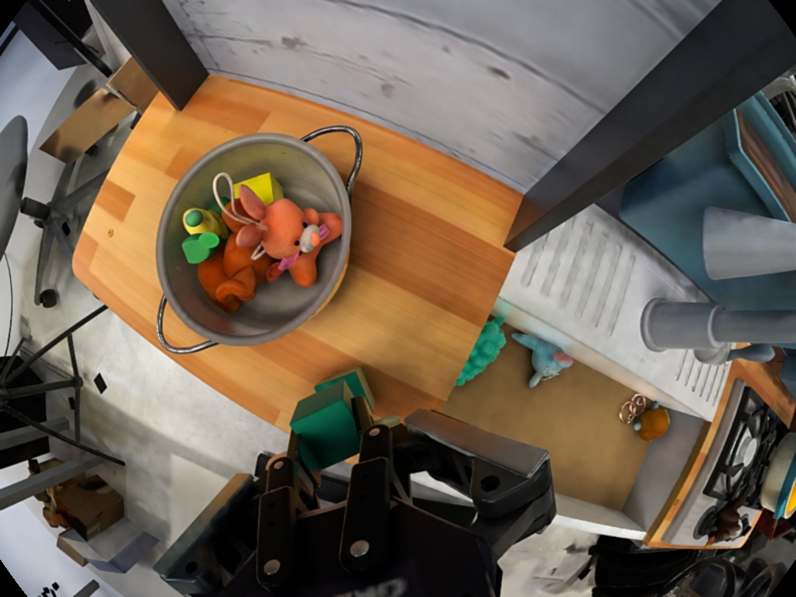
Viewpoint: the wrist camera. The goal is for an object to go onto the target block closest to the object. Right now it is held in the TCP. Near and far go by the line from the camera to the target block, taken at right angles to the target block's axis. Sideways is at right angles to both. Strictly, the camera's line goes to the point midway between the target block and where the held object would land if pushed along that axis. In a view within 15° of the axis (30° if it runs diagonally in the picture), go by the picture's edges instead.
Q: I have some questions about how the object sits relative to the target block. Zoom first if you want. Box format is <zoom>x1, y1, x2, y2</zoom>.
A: <zoom>220, 330, 360, 470</zoom>
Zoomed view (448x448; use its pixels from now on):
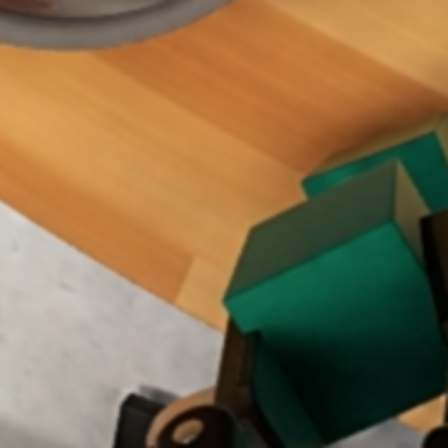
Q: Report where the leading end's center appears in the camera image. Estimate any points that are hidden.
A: (364, 261)
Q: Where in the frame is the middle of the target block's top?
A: (394, 224)
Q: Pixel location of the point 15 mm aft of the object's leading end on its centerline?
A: (359, 299)
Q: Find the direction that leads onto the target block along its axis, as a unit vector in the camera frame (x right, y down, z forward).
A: [-0.03, 0.06, 1.00]
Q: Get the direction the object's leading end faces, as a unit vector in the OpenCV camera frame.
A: [-0.14, -0.08, 0.99]
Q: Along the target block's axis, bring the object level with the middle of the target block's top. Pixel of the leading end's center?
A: (386, 223)
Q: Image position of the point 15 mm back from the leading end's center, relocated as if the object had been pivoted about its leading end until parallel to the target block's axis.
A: (348, 287)
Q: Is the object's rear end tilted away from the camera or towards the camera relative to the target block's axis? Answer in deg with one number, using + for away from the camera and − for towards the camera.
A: 4
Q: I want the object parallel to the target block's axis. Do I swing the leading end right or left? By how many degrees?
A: 10 degrees right
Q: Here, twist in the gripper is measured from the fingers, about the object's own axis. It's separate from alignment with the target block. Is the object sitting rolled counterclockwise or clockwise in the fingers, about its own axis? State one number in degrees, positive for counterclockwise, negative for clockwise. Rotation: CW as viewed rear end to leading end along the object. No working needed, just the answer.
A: 5
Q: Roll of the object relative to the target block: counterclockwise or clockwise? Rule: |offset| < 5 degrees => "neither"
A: counterclockwise
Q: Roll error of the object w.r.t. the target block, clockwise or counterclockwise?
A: counterclockwise
